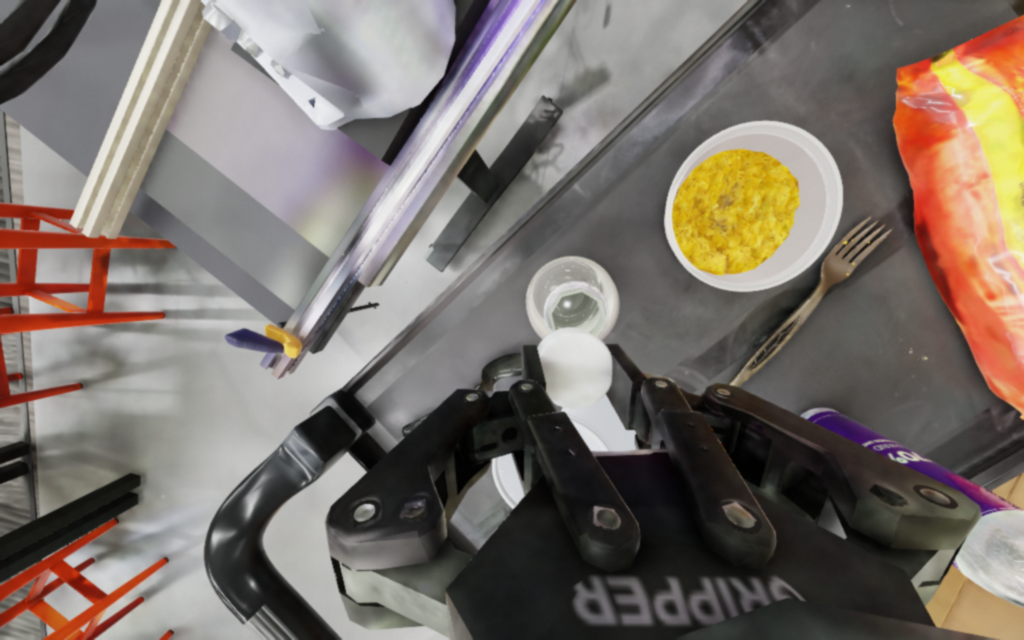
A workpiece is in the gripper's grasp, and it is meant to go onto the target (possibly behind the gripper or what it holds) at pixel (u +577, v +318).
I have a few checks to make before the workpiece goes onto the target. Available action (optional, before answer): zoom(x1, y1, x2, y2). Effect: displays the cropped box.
zoom(450, 230, 680, 460)
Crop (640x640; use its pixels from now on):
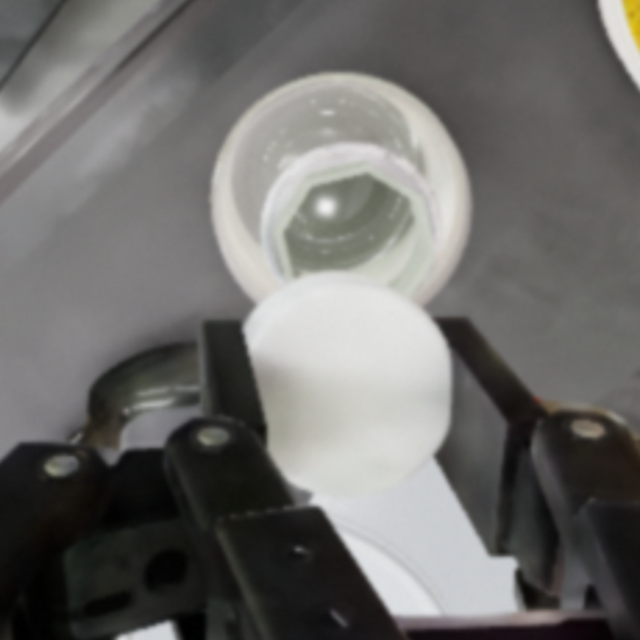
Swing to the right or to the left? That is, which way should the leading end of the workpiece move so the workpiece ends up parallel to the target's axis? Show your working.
Leading end at [333, 372]
10 mm back along its center line: [344, 385]
If it were straight, that would be at [336, 390]
The difference has a component of 7.6 px to the right
At about 6.41 px/mm, that's 7.6 / 6.41 = 1.2 mm
Its rear end leans asin(1.2 / 10) = 7° that way, so its leading end points to the left
=> Right
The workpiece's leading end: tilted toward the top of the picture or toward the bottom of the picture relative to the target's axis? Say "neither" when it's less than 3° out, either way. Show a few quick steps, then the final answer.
Leading end at [333, 372]
10 mm back along its center line: [344, 385]
If it were straight, that would be at [336, 390]
The difference has a component of 5.1 px toward the top of the picture
At about 6.11 px/mm, that's 5.1 / 6.11 = 0.8 mm
Its rear end leans asin(0.8 / 10) = 5° that way, so its leading end points toward the bottom of the picture
=> Down
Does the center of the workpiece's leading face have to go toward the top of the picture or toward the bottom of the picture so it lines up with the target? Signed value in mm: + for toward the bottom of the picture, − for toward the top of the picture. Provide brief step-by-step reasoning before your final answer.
Leading end at [333, 372], target at [354, 245]
Gap along the axis ≈ 15.2 mm
Pushed straight on, it lands at [329, 349]
Its miss has a component of 104.6 px toward the bottom of the picture
Scale that way ≈ 5.4 px/mm
Offset = 104.6 / 5.4 = 19.4 mm
=> -19.4
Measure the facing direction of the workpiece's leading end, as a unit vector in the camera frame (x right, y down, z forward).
[-0.01, -0.08, 1.00]
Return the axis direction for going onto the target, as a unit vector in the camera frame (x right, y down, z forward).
[0.11, -0.16, 0.98]
